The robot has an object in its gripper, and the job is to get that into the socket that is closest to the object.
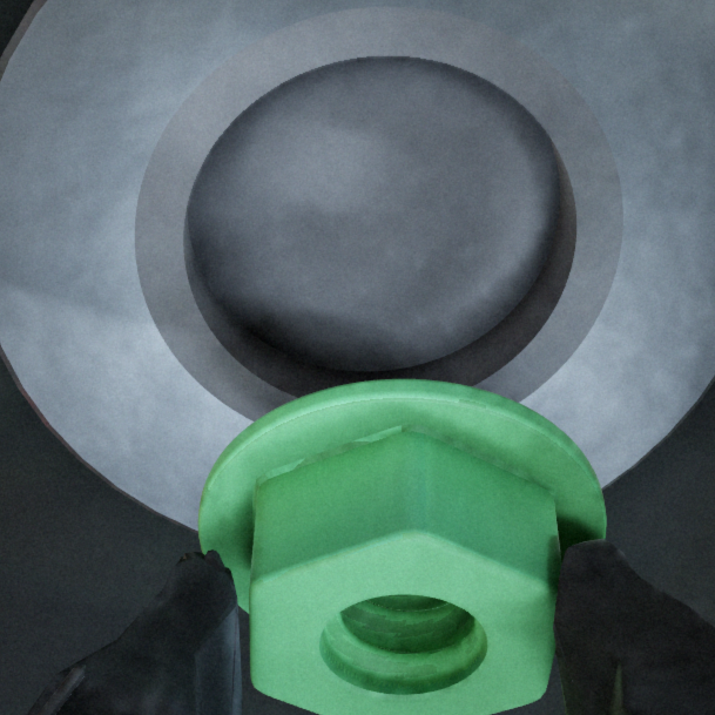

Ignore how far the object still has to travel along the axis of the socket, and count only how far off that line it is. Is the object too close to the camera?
No.

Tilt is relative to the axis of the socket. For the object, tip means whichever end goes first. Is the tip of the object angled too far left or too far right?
Too far right

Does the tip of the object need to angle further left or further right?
Further left

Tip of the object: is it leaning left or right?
Right.

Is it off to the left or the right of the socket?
left

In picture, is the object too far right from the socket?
No

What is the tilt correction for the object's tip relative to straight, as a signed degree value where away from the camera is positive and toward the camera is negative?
+11°

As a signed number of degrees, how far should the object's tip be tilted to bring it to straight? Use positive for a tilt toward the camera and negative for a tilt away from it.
-11°

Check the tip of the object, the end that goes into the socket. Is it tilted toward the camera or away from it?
Toward the camera
